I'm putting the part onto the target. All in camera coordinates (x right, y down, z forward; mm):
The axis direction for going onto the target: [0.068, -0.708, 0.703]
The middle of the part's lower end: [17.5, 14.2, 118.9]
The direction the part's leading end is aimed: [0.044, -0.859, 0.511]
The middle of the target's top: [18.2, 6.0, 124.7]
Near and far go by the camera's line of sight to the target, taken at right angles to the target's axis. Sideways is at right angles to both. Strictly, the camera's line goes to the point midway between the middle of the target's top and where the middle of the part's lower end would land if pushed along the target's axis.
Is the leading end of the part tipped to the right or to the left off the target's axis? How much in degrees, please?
0.6 degrees right

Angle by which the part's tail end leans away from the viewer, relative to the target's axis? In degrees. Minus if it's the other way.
14.1

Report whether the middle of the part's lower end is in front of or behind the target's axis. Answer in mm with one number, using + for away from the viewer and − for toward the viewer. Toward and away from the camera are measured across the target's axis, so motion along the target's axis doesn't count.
1.6
